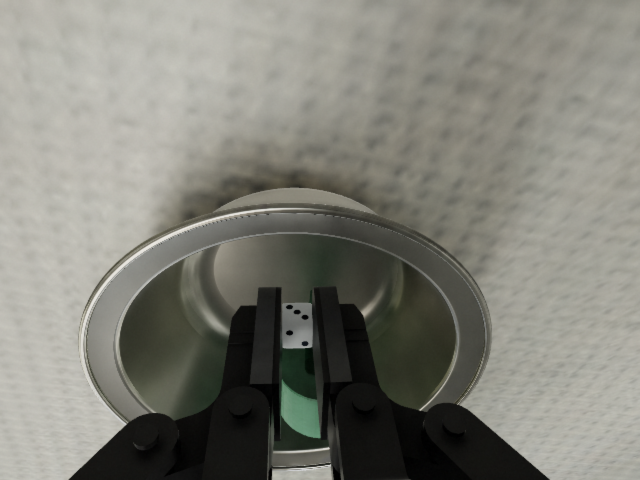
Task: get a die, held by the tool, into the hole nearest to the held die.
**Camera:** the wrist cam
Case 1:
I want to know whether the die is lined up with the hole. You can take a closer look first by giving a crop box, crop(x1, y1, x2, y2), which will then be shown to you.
crop(230, 290, 360, 420)
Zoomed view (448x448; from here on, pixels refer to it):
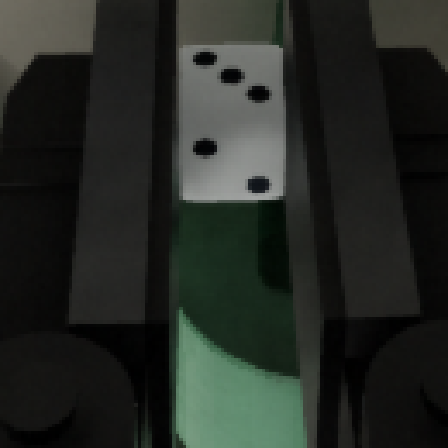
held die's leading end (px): [231, 166]
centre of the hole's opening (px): [320, 239]
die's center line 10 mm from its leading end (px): [231, 86]
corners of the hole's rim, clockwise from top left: [256, 191], [377, 188], [387, 289], [259, 292]
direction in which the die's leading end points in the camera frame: [-0.03, 0.83, 0.55]
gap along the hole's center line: 14.1 mm
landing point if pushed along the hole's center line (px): [231, 260]

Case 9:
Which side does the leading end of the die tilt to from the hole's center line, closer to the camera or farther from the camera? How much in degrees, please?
closer, 4 degrees

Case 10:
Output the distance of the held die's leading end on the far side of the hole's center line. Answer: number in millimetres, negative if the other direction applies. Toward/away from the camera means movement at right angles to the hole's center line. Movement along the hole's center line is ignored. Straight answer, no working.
-2.9
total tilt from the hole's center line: 4 degrees
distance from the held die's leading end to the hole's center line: 9.3 mm
